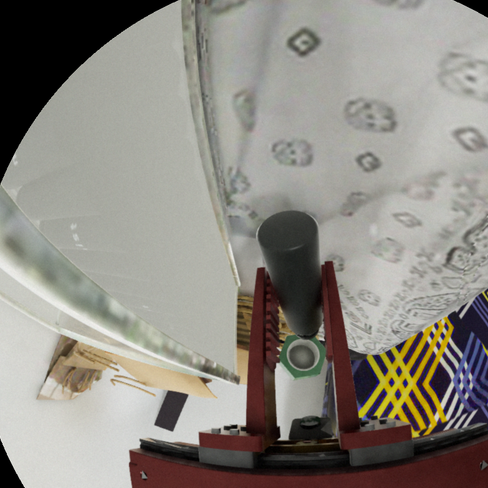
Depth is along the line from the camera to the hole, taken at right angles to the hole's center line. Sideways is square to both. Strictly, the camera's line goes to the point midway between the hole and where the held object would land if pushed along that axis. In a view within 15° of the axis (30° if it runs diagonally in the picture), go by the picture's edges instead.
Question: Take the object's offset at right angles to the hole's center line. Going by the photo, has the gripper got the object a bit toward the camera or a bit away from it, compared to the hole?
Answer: A bit away from the camera, 8.1 mm.
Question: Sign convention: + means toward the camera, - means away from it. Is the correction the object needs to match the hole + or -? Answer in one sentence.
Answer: The correction is +.
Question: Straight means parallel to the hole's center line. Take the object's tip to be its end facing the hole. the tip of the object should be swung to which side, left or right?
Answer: left
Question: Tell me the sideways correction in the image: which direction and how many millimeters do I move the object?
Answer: Right, 6.2 mm
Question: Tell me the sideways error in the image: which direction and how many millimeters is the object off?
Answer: Left, 6.2 mm
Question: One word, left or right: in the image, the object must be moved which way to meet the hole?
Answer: right
